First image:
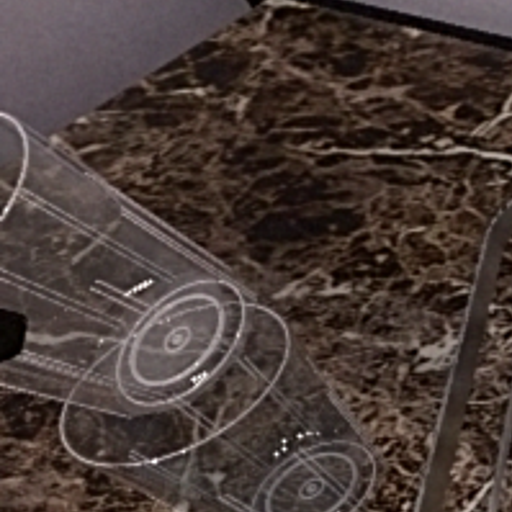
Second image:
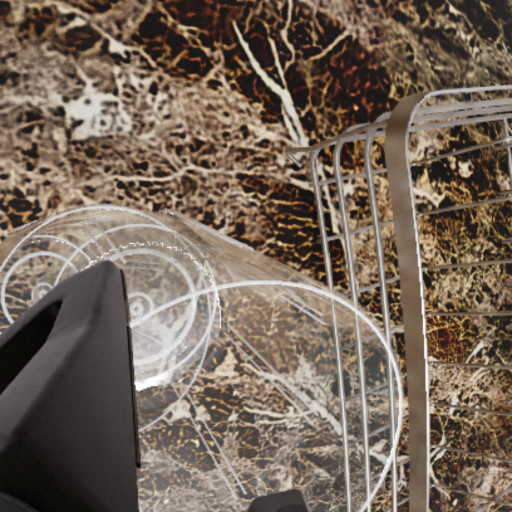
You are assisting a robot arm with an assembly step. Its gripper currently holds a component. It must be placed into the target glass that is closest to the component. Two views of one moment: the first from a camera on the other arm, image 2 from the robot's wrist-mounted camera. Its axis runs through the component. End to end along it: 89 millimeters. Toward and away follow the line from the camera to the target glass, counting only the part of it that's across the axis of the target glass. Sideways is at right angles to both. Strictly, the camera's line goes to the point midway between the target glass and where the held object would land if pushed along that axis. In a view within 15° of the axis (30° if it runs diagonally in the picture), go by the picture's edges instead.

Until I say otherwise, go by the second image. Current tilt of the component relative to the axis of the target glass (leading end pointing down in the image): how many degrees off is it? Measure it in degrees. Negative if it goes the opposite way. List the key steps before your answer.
Leading end at (135, 306)
50 mm back along its center line: (179, 381)
If it were straight, that would be at (207, 336)
The difference has a component of 52.4 px down in the image
At about 3.94 px/mm, that's 52.4 / 3.94 = 13.3 mm
Its rear end leans asin(13.3 / 50) = 15° that way, so its leading end points up in the image
Answer: -15
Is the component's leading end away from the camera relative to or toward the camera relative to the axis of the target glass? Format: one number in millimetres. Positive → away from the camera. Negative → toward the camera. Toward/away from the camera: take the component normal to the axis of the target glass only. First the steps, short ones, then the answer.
The second image: leading end at (135, 306), target glass at (103, 328)
The first image: leading end at (182, 341), target glass at (178, 378)
Let g be the gap along the axis, d the offset away from the second image's camera, and s the offset downward in the second image
s ≈ -10.9 mm
In the second image it looks 5.6 mm out along the axis: 0.37 g + 0.93 d + 0.06 s = 5.6
In the first image it looks 10.4 mm out along the axis: 0.82 g - 0.57 d - 0.03 s = 10.4
Solving: g = 13.3 mm, d = 1.4 mm
Answer: 1.4
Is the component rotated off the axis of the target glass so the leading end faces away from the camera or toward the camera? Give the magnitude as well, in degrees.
1° away
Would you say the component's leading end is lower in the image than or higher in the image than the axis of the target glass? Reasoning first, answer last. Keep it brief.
Leading end at (135, 306), target glass at (103, 328)
Gap along the axis ≈ 13.3 mm
Pushed straight in, it lands at (120, 300)
Its miss has a component of 31.9 px up in the image
Scale that way ≈ 2.93 px/mm
Offset = 31.9 / 2.93 = 10.9 mm
Answer: higher
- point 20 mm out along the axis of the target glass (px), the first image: (140, 347)
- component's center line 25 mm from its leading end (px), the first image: (117, 311)
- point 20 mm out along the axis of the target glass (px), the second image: (124, 339)
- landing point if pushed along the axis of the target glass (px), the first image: (205, 361)
